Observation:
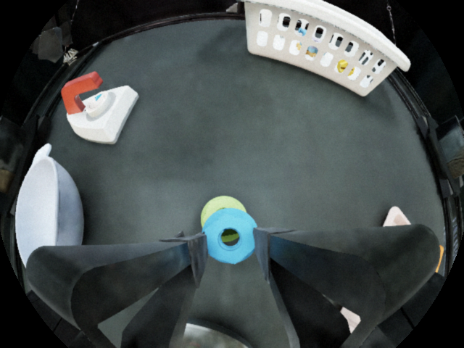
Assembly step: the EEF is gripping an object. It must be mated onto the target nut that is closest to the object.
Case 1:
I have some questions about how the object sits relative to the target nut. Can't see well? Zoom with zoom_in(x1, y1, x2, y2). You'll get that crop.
zoom_in(160, 180, 280, 300)
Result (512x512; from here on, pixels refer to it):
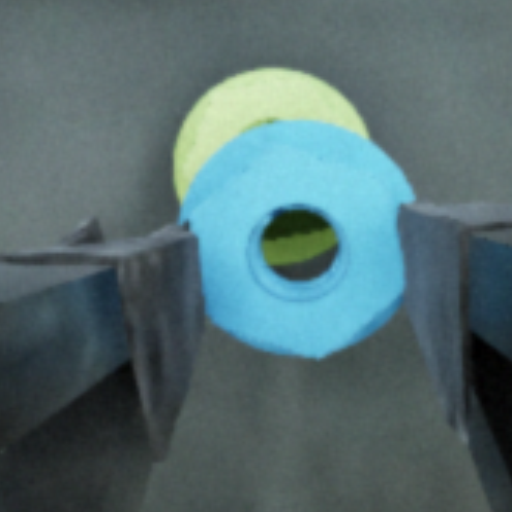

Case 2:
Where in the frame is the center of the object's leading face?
[299, 239]

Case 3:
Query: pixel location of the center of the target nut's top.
[272, 158]

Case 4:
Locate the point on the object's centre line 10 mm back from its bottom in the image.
[298, 250]

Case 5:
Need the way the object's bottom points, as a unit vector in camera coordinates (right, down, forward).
[0.01, 0.23, 0.97]

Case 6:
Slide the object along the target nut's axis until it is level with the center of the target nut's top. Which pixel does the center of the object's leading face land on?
[298, 238]

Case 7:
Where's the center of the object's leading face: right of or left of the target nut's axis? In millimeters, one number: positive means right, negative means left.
4

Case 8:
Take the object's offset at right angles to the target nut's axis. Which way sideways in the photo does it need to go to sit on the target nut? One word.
left

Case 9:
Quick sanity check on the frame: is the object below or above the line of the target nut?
Below

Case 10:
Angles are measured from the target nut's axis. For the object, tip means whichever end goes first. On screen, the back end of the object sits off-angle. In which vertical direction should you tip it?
Up

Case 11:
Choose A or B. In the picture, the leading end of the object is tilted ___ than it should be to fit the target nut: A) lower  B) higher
B

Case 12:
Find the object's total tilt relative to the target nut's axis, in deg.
8
